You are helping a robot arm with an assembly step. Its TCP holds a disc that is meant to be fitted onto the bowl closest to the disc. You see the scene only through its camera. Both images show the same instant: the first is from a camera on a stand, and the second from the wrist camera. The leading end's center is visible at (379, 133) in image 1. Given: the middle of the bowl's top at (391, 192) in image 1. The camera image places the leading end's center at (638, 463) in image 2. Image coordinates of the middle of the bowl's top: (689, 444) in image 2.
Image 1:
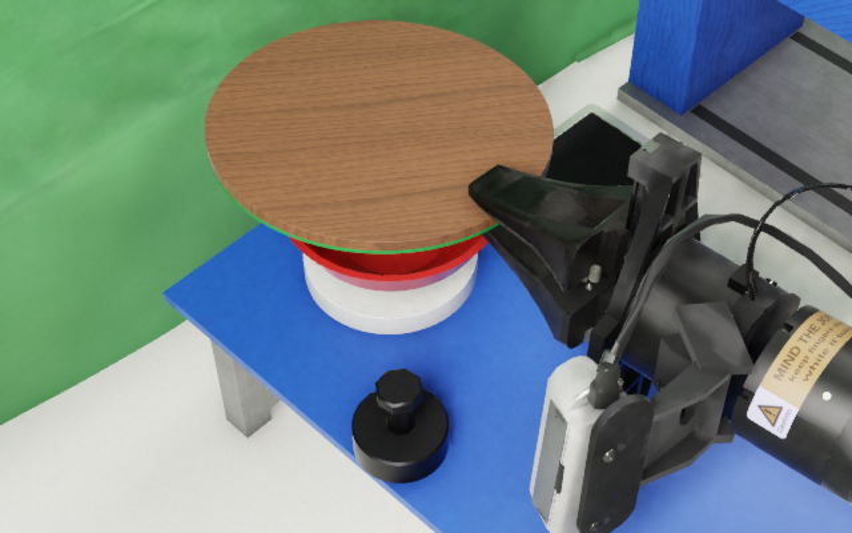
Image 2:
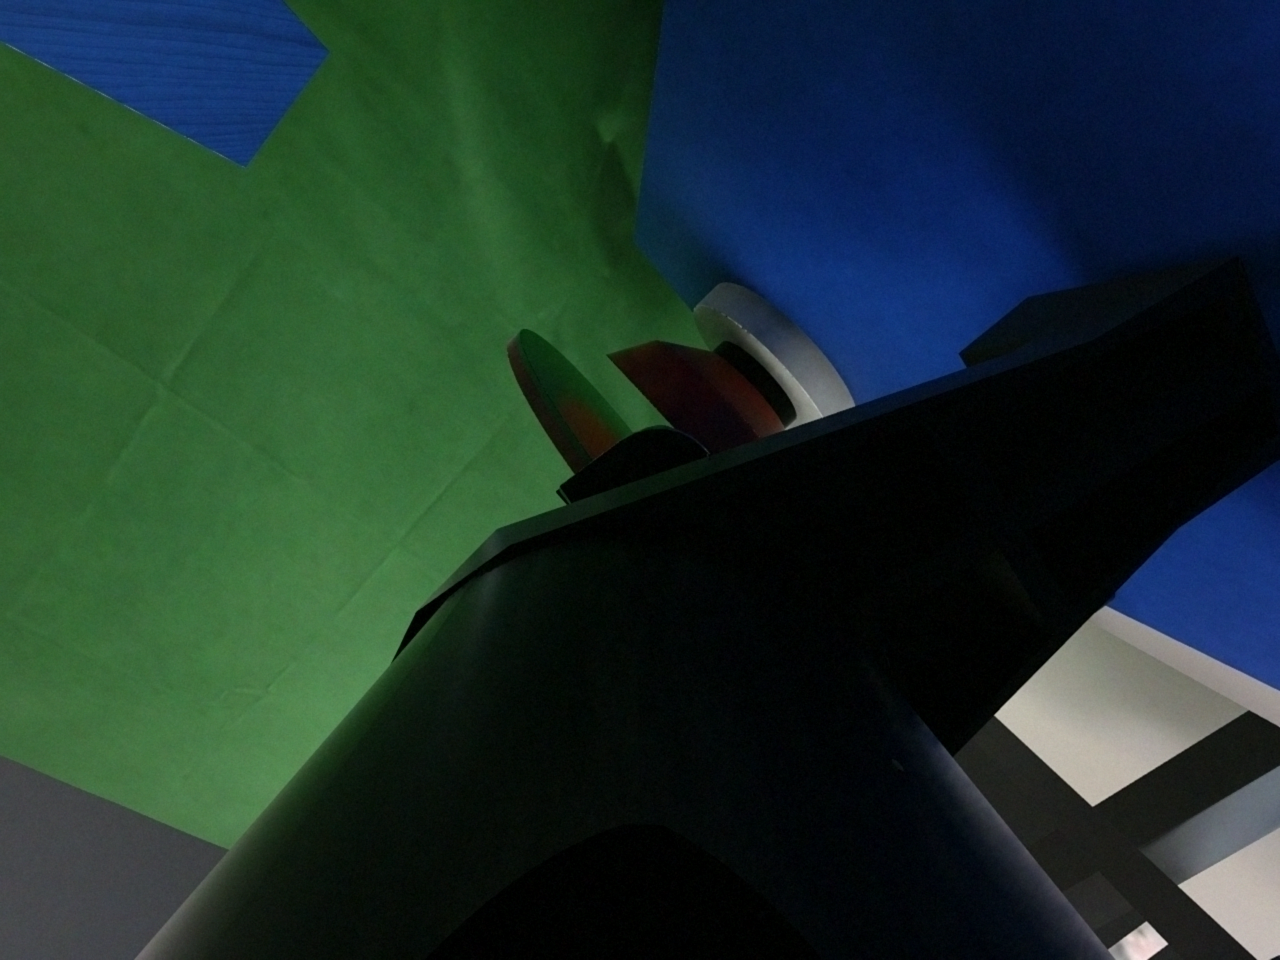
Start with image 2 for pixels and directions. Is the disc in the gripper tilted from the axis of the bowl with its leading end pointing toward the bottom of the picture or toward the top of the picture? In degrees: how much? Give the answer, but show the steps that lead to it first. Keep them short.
Leading end at (638, 463)
10 mm back along its center line: (622, 476)
If it were straight, that would be at (624, 477)
The difference has a component of 1.9 px toward the top of the picture
At about 2.05 px/mm, that's 1.9 / 2.05 = 0.9 mm
Its rear end leans asin(0.9 / 10) = 5° that way, so its leading end points toward the bottom of the picture
Final answer: 5° down

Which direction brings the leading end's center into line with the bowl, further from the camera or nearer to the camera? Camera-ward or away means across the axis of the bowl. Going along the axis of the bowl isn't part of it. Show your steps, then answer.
Image 2: leading end at (638, 463), bowl at (689, 444)
Image 1: leading end at (379, 133), bowl at (391, 192)
Let g be the gap along the axis, d the offset away from image 2's camera, and s the offset downward in image 2
s ≈ -9.6 mm
In image 2 it looks 23.9 mm out along the axis: 1.0 g = 23.9
In image 1 it looks -4.4 mm across the axis (right is positive): -0.84 d - 0.55 s = -4.4
Solving: g = 23.9 mm, d = 11.5 mm
Final answer: nearer

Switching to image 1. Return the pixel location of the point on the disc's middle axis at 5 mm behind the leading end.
(380, 124)

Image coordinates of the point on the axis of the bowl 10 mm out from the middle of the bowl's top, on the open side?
(391, 177)

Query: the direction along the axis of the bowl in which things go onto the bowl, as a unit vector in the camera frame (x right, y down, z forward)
[0.00, 0.65, 0.76]

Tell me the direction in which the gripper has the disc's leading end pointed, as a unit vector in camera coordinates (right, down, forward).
[-0.04, 0.71, 0.71]

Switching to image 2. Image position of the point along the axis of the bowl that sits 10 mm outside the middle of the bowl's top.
(673, 460)

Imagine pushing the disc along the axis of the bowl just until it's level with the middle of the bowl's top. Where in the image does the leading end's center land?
(675, 429)

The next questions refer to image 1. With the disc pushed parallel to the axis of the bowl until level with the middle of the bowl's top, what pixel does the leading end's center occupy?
(381, 170)

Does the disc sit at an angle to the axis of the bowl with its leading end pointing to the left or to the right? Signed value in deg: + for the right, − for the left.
-3

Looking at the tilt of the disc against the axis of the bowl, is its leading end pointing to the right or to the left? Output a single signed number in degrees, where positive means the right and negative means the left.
-3
